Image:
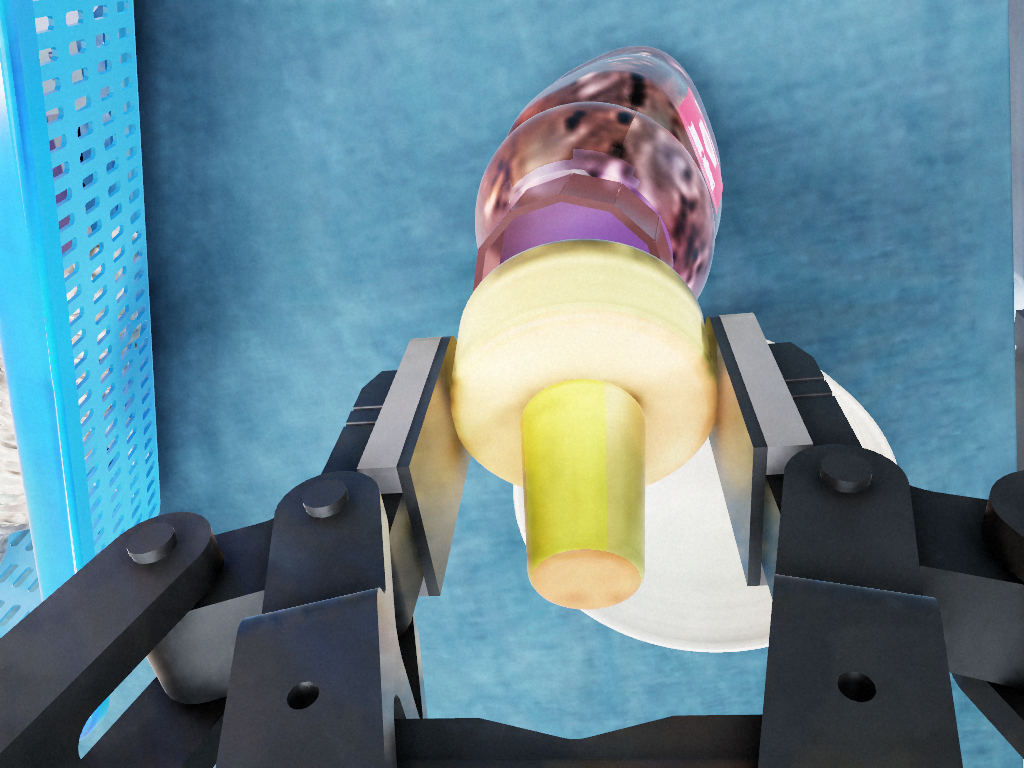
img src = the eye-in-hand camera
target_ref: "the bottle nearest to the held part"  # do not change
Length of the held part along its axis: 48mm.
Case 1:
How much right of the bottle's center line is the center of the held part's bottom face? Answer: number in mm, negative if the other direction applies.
+4.6
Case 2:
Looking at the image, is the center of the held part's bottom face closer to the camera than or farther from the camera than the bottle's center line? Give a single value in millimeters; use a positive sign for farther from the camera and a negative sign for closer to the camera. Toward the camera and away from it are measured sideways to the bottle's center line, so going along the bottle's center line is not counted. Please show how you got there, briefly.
Leading end at (580, 337), bottle at (568, 293)
Gap along the axis ≈ 8.3 mm
Pushed straight on, it lands at (586, 318)
Its miss has a component of 18.0 px farther from the camera
Scale that way ≈ 5.2 px/mm
Offset = 18.0 / 5.2 = 3.5 mm
Answer: +3.5
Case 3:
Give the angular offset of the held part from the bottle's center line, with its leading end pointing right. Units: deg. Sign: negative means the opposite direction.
-13
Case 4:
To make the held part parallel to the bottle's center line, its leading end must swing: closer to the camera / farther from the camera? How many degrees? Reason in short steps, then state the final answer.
Leading end at (580, 337)
30 mm back along its center line: (583, 473)
If it were straight, that would be at (551, 427)
The difference has a component of 37.2 px farther from the camera
At about 6.02 px/mm, that's 37.2 / 6.02 = 6.2 mm
Its tail end leans asin(6.2 / 30) = 12° that way, so its leading end points closer to the camera
Answer: 12 degrees farther
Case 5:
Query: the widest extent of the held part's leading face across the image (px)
242
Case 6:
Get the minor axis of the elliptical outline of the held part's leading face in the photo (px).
186
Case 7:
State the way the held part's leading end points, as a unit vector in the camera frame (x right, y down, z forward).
[0.05, -0.68, 0.73]
